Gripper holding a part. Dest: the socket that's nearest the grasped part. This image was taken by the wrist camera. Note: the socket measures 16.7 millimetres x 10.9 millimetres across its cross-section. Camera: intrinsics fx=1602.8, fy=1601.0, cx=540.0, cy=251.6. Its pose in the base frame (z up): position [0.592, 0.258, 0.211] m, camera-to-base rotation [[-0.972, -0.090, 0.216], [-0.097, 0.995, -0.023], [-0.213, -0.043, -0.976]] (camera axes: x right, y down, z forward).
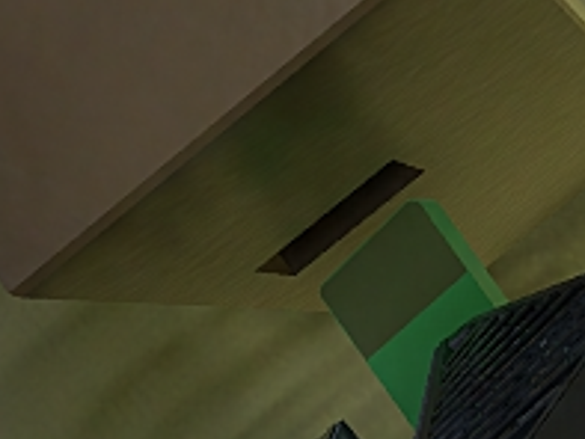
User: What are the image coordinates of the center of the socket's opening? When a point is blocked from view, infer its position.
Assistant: [341, 220]

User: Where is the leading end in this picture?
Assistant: [373, 232]

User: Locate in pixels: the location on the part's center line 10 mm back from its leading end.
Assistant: [434, 318]

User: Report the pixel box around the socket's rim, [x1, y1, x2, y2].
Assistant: [253, 159, 425, 276]

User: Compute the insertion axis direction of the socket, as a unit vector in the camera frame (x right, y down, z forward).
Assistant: [-0.59, -0.79, 0.16]

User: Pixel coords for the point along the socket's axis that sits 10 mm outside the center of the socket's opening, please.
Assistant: [403, 304]

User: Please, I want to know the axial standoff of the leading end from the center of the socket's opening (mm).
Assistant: 2.8 mm

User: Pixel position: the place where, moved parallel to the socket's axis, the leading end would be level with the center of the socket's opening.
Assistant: [355, 208]

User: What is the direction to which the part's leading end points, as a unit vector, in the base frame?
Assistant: [0.65, -0.75, 0.10]

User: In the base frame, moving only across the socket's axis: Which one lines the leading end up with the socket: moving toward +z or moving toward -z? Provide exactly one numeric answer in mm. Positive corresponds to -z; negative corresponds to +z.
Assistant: 0.0

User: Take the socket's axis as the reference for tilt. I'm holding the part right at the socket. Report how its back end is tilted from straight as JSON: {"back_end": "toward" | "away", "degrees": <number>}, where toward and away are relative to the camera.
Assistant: {"back_end": "away", "degrees": 6}

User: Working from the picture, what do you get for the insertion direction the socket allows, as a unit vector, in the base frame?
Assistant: [0.68, -0.73, 0.00]
